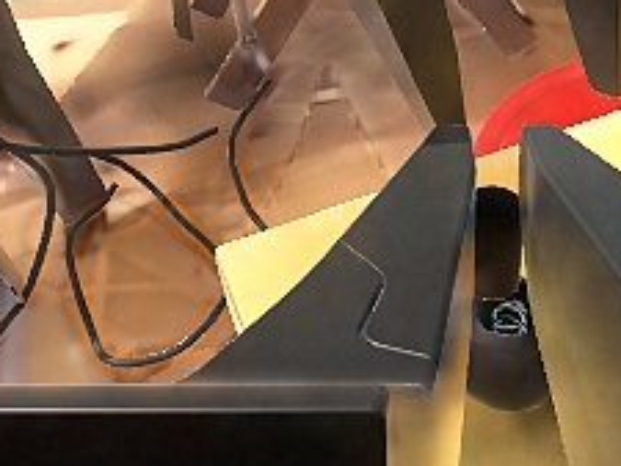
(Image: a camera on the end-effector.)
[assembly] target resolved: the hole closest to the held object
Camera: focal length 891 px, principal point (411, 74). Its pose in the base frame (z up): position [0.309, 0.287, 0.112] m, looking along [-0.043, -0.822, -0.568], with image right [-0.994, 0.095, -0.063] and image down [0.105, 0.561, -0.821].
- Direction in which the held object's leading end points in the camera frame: [0.01, 0.90, 0.44]
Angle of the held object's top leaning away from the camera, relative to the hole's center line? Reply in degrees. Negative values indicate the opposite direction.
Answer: 9
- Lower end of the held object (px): (490, 282)
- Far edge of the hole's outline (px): (509, 279)
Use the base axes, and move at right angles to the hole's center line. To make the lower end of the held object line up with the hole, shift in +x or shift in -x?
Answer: -x
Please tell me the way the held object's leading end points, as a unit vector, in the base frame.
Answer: [0.07, 0.15, -0.99]
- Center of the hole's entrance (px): (509, 306)
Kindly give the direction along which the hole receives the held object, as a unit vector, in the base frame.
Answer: [0.00, 0.00, -1.00]
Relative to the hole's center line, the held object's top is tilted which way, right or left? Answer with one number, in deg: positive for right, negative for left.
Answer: 2
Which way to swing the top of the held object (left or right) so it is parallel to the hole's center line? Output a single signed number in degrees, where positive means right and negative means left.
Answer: -2
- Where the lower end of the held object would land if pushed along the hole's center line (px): (490, 305)
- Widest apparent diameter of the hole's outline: 69 px
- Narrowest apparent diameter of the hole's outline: 54 px
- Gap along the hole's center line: 0.0045 m
